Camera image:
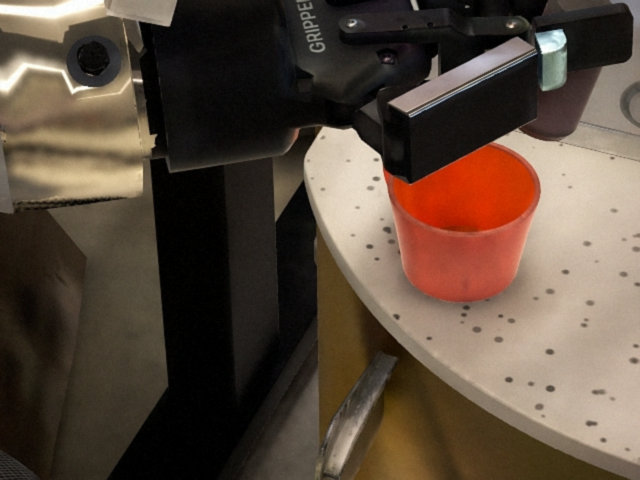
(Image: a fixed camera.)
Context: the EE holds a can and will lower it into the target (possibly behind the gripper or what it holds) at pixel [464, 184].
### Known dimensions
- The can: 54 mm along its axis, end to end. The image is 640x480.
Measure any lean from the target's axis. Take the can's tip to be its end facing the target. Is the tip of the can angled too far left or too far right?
Too far left
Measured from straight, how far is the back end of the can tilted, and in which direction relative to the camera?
4.2°, away from the camera
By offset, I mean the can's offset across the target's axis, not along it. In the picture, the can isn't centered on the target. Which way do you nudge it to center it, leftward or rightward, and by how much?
Leftward, 26.7 mm
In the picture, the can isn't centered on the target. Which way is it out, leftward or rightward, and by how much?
Rightward, 26.7 mm
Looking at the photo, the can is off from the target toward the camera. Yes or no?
No
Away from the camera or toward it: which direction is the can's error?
Away from the camera.
